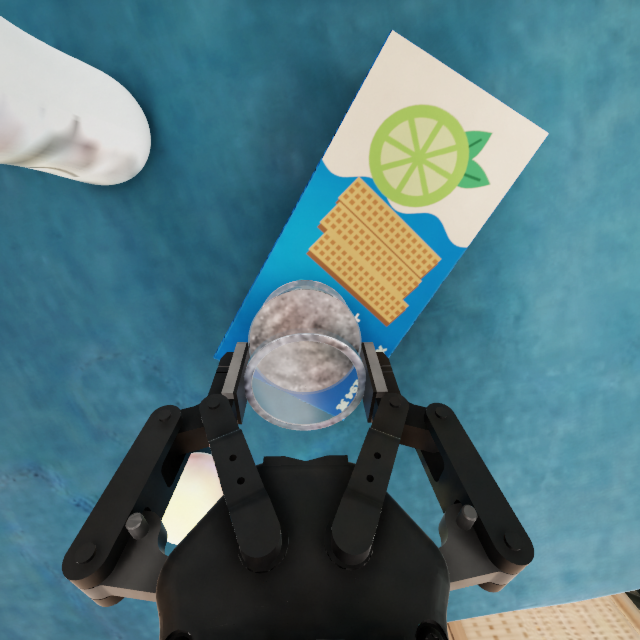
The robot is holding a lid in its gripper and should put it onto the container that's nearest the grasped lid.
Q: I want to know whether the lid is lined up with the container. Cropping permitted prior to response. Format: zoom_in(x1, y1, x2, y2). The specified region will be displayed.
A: zoom_in(150, 210, 440, 500)
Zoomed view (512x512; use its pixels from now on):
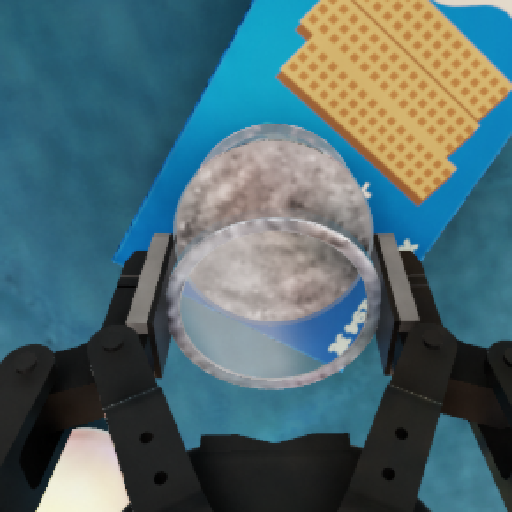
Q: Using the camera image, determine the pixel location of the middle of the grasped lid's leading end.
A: [274, 298]
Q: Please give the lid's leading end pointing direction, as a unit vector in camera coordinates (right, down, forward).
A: [-0.06, -0.48, 0.88]
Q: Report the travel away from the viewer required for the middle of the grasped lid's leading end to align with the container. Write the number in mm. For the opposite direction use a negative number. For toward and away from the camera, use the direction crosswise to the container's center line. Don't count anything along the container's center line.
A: -16
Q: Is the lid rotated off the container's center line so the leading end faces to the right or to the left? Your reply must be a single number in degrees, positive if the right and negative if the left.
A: -1.2
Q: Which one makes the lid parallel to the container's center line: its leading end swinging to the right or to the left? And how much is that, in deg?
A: right, 1.2°
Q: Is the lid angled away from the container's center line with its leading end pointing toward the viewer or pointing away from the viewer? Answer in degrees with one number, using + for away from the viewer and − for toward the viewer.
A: -10.6
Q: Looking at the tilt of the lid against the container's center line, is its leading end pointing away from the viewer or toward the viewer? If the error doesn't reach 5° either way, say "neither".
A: toward
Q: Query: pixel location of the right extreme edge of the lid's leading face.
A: [377, 296]
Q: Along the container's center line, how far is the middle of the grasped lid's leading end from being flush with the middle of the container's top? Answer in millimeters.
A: 8 mm
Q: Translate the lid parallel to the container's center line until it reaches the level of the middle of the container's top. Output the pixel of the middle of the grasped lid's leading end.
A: [274, 285]
